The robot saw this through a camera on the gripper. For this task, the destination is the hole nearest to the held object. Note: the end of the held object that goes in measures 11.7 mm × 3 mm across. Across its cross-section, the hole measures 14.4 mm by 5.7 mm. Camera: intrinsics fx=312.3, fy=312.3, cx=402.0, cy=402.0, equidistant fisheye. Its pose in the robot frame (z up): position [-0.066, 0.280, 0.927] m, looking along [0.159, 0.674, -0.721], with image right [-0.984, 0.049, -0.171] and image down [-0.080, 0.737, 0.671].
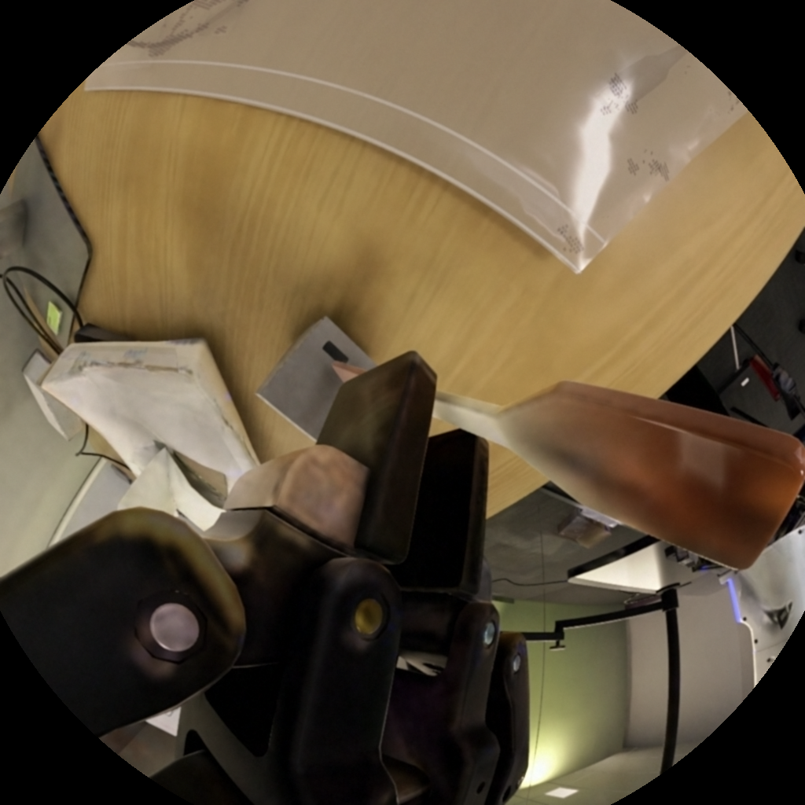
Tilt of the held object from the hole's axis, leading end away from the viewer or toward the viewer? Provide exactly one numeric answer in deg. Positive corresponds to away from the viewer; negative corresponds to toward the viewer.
5.5

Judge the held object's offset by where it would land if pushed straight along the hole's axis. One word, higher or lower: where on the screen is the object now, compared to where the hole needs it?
lower

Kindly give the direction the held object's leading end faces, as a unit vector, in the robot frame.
[0.60, 0.44, -0.67]

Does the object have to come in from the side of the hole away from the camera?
No

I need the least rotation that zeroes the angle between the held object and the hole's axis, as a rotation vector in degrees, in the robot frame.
[6, -6, 2]

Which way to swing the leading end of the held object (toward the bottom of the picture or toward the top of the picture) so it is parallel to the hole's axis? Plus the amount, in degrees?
6.6° down

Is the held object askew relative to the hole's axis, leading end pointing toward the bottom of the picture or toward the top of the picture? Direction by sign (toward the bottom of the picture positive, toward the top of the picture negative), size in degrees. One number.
-6.6

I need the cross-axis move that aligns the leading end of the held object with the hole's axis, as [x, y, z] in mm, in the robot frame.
[0.2, -6.9, -6.3]

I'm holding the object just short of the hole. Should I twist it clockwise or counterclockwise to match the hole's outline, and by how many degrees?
Counterclockwise, 11.5 degrees.

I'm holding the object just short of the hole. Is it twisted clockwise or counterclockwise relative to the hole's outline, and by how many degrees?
Clockwise, 11.5 degrees.

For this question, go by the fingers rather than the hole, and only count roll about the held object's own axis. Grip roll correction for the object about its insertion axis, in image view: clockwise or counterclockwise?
counterclockwise

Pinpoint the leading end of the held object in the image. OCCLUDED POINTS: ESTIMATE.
[339, 372]

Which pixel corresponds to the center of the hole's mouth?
[335, 353]

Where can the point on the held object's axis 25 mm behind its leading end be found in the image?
[356, 377]

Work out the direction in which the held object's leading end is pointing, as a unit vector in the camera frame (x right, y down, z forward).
[-0.45, -0.18, 0.88]

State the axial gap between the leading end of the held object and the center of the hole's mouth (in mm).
8.1

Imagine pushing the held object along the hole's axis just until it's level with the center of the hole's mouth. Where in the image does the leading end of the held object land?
[334, 372]

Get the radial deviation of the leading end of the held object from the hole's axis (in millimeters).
9.4
